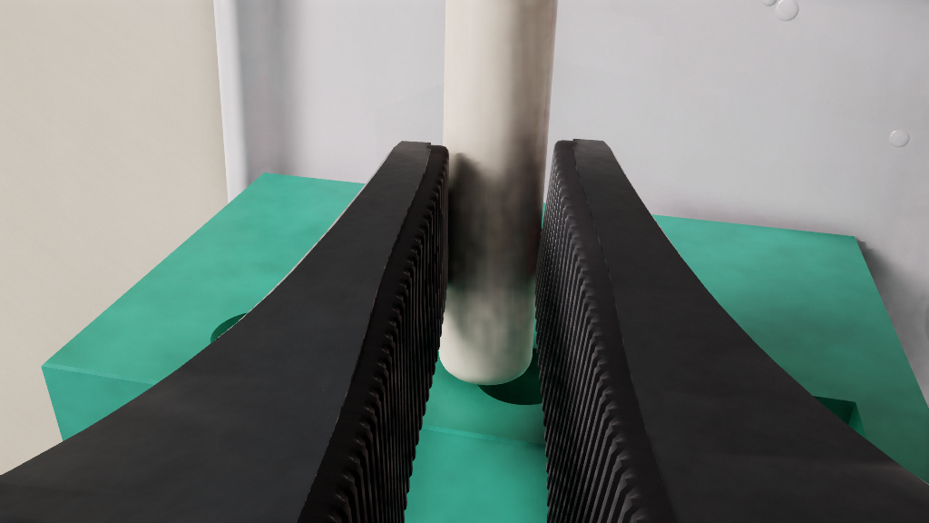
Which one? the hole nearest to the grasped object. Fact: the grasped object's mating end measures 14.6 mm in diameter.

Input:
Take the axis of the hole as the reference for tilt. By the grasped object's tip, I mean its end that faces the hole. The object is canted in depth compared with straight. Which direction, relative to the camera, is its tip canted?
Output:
Toward the camera
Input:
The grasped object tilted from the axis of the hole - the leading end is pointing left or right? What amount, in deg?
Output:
0°
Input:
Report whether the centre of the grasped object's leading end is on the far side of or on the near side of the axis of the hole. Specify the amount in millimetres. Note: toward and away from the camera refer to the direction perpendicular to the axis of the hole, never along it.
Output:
far side, 0.3 mm
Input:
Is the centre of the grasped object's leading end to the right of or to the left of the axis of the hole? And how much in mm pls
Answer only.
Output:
left, 5.9 mm
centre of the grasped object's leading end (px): (484, 367)
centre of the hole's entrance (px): (521, 374)
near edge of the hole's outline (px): (521, 404)
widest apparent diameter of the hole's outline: 97 px
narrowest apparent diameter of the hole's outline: 58 px
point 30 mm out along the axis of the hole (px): (532, 200)
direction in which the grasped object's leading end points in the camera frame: [-0.03, 0.92, 0.40]
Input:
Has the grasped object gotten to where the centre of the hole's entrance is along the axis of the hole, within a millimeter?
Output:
yes
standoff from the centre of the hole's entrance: 0.8 mm
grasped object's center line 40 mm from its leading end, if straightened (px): (493, 124)
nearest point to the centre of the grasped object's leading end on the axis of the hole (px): (522, 370)
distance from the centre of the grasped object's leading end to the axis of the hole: 5.9 mm
